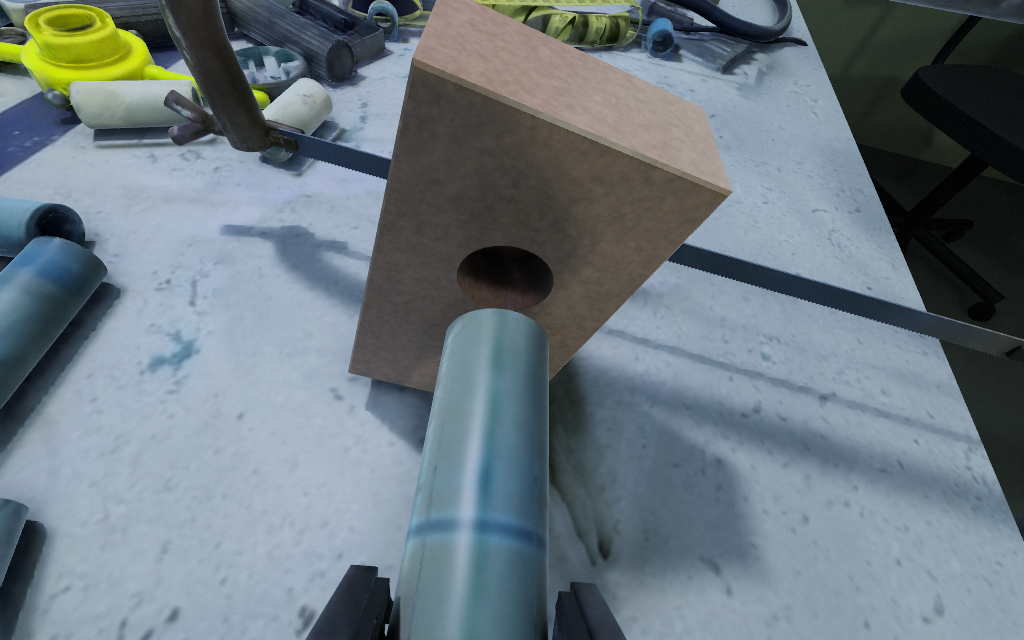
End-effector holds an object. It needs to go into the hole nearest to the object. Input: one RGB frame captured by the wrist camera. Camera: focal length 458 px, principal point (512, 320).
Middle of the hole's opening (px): (505, 281)
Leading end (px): (497, 342)
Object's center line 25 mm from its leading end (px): (487, 440)
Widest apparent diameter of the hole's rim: 97 px
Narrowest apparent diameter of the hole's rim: 64 px
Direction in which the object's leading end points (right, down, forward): [0.06, -0.75, 0.66]
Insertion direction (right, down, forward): [0.06, -0.80, 0.60]
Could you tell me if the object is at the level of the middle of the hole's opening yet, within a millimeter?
No
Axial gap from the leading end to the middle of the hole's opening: 0.0193 m
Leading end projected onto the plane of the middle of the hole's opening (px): (503, 280)
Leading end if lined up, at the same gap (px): (499, 342)
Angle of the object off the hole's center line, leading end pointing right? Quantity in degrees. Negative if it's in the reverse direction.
0
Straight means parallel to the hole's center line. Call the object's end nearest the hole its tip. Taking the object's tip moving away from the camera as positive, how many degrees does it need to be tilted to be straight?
-5°
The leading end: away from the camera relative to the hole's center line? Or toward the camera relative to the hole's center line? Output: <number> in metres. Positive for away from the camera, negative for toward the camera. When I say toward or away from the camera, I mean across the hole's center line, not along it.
-0.0002
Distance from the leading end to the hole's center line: 0.0005 m
